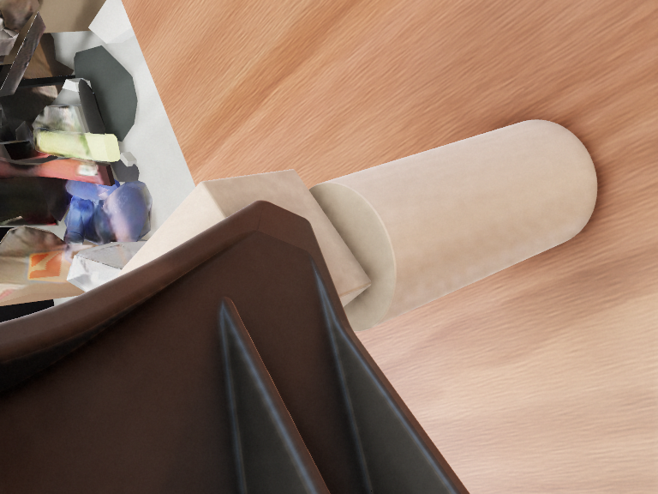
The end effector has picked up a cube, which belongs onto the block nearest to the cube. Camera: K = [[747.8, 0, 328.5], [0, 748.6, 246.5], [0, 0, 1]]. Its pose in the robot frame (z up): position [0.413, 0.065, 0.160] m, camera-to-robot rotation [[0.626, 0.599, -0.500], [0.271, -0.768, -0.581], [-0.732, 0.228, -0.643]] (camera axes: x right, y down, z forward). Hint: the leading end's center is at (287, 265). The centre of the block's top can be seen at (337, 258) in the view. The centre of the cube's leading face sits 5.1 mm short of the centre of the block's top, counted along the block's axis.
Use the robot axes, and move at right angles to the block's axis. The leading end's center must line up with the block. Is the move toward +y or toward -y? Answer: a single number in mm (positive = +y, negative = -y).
6.7

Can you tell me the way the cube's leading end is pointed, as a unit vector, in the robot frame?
[-0.18, -0.21, -0.96]

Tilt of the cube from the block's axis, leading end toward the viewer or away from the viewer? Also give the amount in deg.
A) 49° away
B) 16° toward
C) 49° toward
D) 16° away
D

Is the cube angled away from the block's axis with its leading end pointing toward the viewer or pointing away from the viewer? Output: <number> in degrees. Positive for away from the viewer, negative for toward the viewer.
16

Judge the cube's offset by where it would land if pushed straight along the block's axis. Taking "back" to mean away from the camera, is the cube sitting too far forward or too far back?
too far back

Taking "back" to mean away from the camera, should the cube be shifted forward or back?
forward

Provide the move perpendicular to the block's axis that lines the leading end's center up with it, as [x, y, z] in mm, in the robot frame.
[7.8, 6.7, 0.0]

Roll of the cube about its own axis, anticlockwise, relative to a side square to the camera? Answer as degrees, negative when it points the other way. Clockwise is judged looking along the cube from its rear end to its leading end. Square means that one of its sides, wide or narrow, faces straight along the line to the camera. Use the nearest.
19

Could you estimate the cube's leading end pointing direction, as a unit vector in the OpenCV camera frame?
[0.53, -0.17, 0.83]

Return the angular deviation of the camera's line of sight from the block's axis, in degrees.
50

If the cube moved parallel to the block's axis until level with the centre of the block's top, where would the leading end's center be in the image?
(306, 259)
